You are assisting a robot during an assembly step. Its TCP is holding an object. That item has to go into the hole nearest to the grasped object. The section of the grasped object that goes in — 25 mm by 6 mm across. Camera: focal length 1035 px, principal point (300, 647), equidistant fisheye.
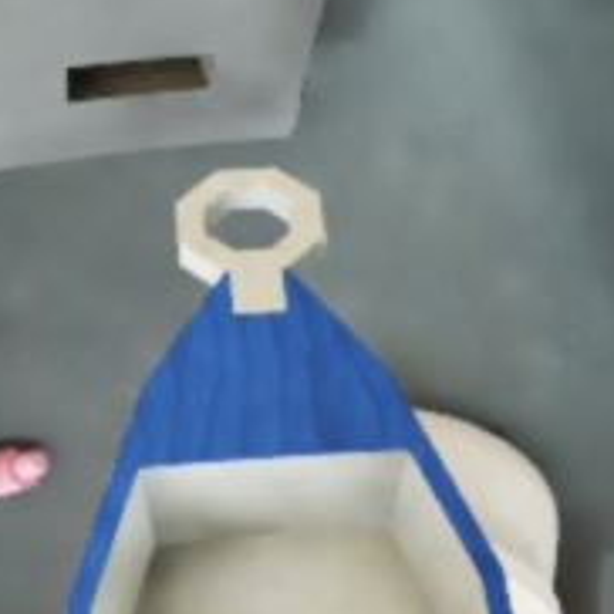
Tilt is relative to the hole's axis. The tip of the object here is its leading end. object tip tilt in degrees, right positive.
10

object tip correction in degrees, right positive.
-10

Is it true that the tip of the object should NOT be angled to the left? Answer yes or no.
no

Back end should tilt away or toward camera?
away

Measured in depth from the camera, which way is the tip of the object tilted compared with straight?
Away from the camera

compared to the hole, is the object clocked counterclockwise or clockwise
counterclockwise

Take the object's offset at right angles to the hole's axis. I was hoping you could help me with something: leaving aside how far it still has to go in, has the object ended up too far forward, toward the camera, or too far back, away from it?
back

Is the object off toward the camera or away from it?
away

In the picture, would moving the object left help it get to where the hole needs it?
Yes

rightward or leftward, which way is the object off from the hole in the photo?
rightward
